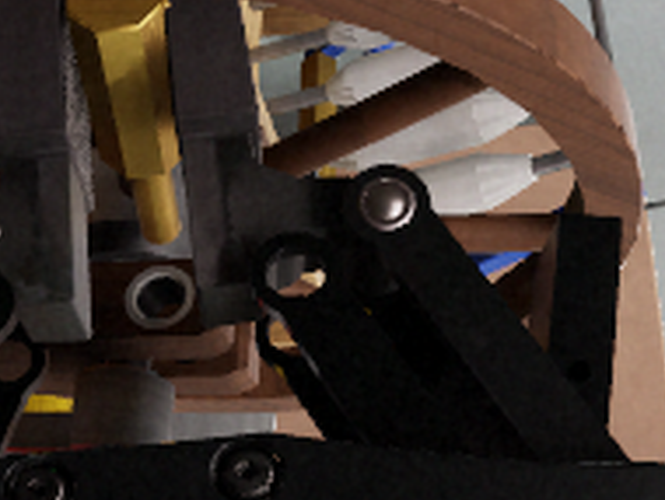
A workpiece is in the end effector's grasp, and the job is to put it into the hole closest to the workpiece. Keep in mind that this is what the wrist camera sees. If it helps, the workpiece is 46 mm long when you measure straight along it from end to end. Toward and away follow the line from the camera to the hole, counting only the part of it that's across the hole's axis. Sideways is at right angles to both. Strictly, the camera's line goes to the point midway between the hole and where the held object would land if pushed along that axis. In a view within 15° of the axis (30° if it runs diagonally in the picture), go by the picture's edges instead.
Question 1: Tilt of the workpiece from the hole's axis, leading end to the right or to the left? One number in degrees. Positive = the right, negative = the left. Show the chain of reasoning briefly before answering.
Leading end at [161, 231]
30 mm back along its center line: [134, 89]
If it were straight, that would be at [77, 100]
The difference has a component of 53.0 px to the right
At about 9.31 px/mm, that's 53.0 / 9.31 = 5.7 mm
Its tail end leans asin(5.7 / 30) = 11° that way, so its leading end points to the left
Answer: -11

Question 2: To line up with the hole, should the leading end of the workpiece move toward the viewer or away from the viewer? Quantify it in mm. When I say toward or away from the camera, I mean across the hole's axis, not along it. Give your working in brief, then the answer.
Leading end at [161, 231], hole at [159, 297]
Gap along the axis ≈ 3.8 mm
Pushed straight in, it lands at [170, 244]
Its miss has a component of 38.1 px away from the viewer
Scale that way ≈ 6.58 px/mm
Offset = 38.1 / 6.58 = 5.8 mm
Answer: Toward, 5.8 mm

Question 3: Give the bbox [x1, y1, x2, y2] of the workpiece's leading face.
[141, 214, 181, 247]

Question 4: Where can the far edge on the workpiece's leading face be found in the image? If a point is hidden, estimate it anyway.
[151, 216]
